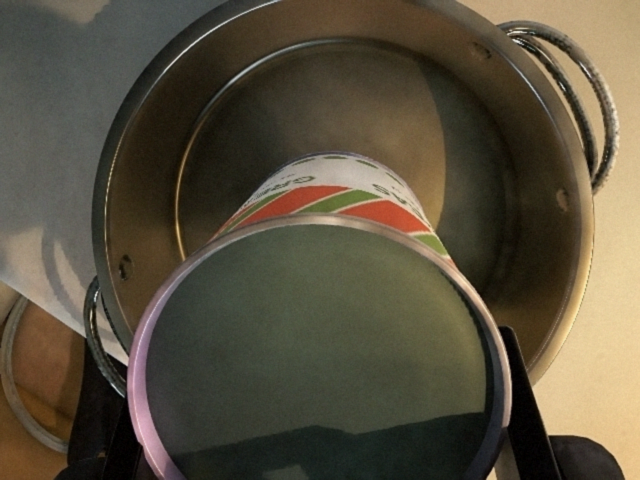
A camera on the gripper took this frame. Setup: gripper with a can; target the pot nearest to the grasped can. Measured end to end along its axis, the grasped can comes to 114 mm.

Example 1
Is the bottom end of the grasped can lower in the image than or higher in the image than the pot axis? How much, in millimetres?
higher, 1 mm
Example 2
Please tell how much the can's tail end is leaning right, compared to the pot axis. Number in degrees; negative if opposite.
1
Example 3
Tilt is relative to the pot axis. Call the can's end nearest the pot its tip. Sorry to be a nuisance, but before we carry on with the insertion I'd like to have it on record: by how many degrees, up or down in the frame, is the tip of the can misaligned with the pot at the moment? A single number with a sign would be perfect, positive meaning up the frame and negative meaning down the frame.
+6°
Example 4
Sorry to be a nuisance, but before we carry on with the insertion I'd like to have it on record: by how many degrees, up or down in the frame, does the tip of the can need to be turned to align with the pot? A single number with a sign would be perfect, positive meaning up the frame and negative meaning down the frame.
-6°
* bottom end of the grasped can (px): [332, 247]
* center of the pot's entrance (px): [335, 239]
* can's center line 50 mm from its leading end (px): [328, 291]
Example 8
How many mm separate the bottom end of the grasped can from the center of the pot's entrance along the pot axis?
Hard to tell when looking along the axis: roughly 3 to 28 mm. A side view would settle it.
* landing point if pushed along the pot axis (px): [335, 238]
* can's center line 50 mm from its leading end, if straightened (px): [324, 273]
